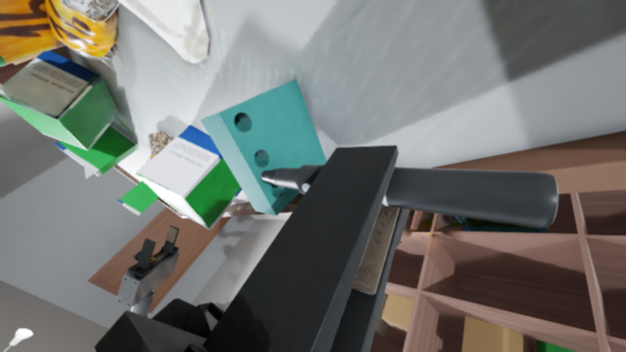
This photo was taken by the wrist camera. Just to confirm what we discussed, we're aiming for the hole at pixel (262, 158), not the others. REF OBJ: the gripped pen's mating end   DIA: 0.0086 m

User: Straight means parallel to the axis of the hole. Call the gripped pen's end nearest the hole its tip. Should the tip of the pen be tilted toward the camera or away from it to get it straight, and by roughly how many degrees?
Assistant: Away from the camera, 4°
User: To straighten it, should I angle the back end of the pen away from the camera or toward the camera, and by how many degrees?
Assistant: Toward the camera, 4 degrees
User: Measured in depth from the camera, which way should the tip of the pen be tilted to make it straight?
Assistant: Away from the camera
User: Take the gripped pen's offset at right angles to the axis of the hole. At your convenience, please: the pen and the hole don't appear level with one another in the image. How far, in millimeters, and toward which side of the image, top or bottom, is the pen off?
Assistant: Toward the bottom, 11 mm
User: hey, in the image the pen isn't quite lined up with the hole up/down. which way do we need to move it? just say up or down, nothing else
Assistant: up
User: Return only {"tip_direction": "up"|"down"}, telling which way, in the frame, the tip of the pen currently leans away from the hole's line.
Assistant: {"tip_direction": "up"}
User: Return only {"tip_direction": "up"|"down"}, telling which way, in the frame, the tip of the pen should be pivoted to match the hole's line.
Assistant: {"tip_direction": "down"}
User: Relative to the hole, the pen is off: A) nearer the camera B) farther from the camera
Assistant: A
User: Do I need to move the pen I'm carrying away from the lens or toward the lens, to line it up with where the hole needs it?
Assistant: I need to move it away from the lens.
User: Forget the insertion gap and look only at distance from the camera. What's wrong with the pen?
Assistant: Too close to the camera.
